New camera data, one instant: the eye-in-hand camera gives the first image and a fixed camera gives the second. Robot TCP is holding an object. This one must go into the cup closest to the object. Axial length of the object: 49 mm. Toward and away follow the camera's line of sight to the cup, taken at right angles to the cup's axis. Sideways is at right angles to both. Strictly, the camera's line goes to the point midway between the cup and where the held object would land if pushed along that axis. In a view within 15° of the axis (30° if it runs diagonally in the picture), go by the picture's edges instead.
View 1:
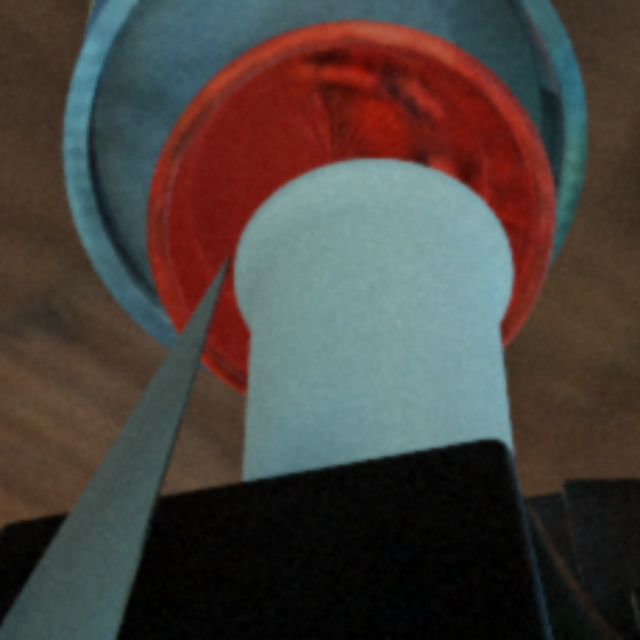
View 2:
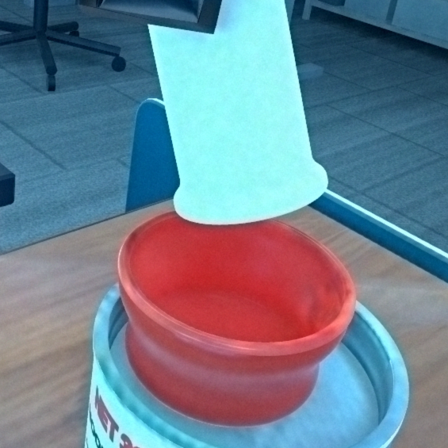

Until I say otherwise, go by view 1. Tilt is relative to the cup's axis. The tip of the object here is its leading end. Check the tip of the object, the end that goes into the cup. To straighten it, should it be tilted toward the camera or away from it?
Away from it
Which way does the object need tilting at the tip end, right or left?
Left
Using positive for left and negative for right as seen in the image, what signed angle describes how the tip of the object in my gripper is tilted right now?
-13.6°
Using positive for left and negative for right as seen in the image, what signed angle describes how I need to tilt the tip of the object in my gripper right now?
13.6°
